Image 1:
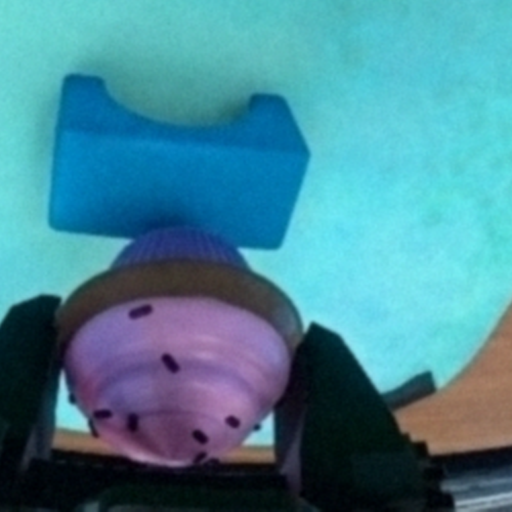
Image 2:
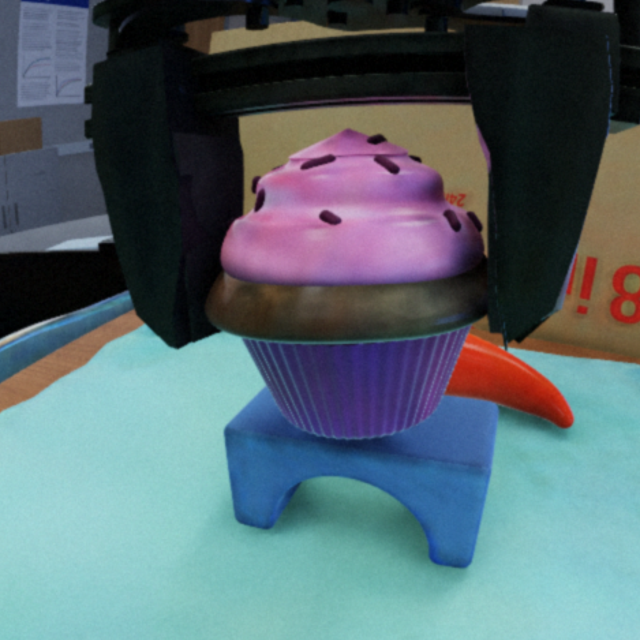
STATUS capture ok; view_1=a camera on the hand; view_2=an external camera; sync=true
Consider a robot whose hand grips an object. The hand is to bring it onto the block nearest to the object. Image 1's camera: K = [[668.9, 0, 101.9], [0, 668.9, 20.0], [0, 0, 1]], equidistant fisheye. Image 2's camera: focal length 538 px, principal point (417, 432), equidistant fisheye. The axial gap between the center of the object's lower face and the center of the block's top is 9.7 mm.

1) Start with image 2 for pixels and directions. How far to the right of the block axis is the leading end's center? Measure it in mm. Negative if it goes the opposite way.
-1.8
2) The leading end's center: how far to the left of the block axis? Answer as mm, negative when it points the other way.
1.8
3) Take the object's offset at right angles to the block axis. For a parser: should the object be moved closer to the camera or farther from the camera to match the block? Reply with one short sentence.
It should be moved farther from the camera.
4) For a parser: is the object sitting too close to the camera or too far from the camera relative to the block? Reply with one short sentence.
It is too close to the camera.
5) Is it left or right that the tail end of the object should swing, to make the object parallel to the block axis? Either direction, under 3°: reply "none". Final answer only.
Right
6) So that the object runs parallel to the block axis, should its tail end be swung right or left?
Right
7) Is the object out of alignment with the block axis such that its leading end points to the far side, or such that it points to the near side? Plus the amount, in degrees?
0°
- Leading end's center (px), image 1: (179, 272)
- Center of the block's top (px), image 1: (179, 198)
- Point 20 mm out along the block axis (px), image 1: (185, 256)
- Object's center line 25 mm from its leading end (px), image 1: (177, 355)
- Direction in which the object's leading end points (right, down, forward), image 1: [0.11, -0.38, 0.92]
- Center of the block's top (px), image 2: (368, 410)
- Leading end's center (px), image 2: (360, 402)
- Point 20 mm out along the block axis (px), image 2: (371, 326)
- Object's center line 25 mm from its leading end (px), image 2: (353, 275)
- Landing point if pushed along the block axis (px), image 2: (359, 444)
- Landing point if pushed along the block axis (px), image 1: (177, 245)
